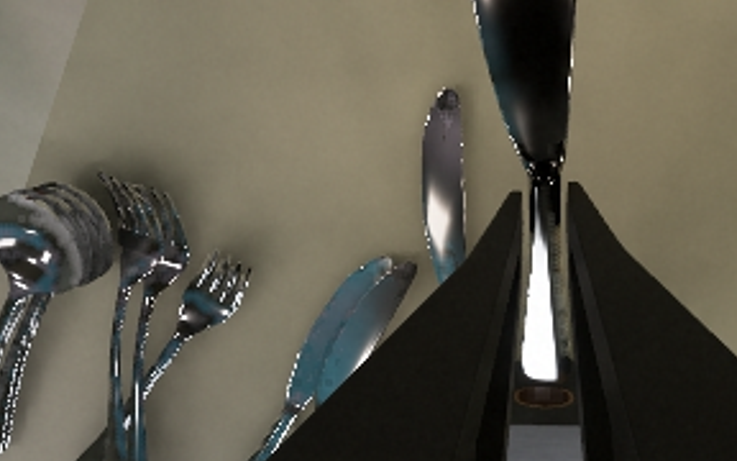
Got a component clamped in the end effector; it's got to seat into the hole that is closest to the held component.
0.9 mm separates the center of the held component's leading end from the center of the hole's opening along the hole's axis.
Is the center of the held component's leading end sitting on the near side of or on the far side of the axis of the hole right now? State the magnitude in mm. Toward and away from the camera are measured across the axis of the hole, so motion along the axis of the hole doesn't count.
4 mm to the far side
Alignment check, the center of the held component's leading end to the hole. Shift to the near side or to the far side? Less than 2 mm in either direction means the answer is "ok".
Near side
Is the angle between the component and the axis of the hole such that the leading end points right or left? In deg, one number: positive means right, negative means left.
-1
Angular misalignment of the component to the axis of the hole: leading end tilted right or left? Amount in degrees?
1° left
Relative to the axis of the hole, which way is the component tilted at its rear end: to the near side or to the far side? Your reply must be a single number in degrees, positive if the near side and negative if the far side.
0
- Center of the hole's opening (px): [543, 396]
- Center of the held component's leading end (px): [545, 381]
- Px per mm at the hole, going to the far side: 3.2
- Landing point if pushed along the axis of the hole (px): [545, 382]
